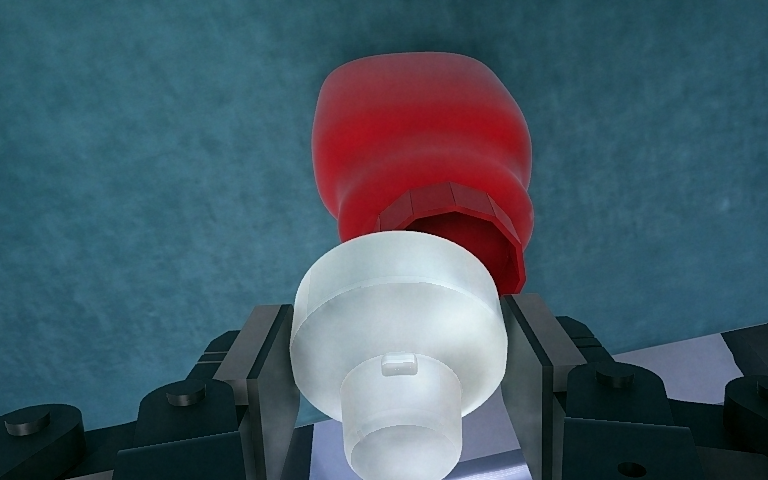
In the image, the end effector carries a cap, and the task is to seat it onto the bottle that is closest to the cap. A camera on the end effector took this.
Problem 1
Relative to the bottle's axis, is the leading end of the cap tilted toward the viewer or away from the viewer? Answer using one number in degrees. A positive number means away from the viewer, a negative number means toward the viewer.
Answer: -9

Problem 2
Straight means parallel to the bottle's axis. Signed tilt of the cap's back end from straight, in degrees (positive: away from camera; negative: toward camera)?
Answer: +9°

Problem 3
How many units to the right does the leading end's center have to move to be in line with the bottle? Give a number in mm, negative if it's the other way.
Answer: +12

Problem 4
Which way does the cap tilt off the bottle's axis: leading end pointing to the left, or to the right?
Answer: right

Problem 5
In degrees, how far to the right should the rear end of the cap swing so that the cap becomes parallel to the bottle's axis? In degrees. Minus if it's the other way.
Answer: +2

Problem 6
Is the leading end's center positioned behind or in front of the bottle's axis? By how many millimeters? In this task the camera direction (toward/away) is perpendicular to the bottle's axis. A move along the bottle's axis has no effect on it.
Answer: in front, 3 mm

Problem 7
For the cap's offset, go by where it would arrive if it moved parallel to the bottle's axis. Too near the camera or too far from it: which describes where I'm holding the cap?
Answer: Too near the camera.
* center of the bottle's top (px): (447, 277)
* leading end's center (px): (396, 310)
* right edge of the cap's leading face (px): (498, 298)
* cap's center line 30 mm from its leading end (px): (402, 431)
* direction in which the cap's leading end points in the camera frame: [-0.02, -0.60, 0.80]
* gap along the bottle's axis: 15 mm
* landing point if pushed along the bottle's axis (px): (393, 273)
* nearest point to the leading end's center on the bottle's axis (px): (456, 314)
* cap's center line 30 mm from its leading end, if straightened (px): (404, 409)
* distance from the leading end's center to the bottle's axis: 12 mm
